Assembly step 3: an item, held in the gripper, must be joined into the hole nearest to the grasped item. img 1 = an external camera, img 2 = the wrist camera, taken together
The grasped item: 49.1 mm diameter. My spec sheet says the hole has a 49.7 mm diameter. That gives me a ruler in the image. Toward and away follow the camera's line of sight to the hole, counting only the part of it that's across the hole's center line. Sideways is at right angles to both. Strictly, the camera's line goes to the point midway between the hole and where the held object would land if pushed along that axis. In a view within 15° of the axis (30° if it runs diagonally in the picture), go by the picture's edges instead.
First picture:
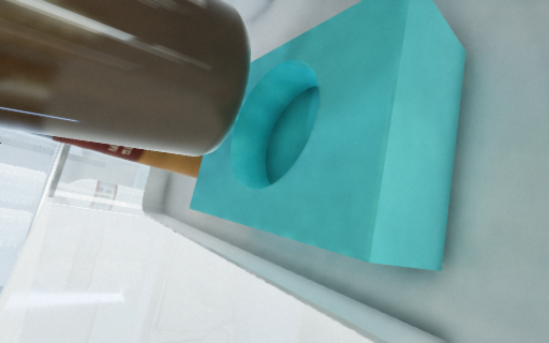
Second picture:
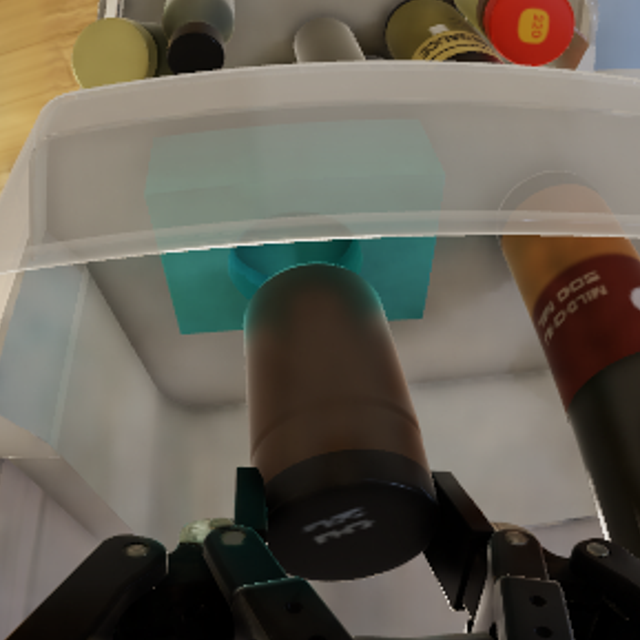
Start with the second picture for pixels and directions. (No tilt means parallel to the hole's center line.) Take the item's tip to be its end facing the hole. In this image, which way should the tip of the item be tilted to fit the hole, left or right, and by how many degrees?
Right, 2.2 degrees

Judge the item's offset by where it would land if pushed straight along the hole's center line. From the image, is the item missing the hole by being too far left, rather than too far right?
No

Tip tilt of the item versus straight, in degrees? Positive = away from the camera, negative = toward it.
+8.9°

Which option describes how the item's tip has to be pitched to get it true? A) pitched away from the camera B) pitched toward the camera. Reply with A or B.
B

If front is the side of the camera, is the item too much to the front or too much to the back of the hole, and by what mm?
Too much to the back, 6.3 mm.
